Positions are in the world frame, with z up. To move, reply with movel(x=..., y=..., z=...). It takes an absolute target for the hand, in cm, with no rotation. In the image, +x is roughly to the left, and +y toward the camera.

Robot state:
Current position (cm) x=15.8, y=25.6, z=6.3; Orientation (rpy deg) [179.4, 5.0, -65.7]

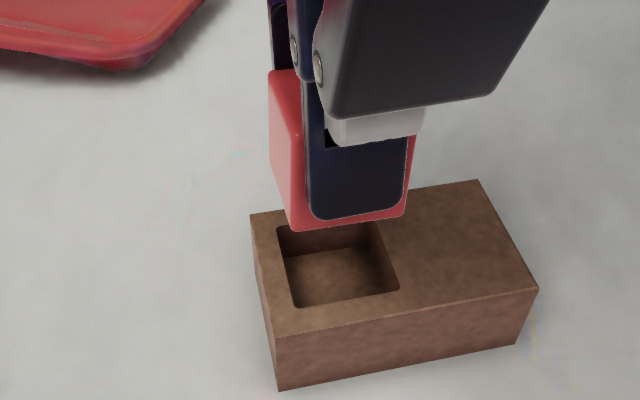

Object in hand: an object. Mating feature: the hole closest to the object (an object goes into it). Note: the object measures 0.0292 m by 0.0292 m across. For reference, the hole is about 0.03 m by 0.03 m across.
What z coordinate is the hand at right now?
6.3
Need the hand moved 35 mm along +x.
movel(x=19.3, y=25.6, z=6.3)
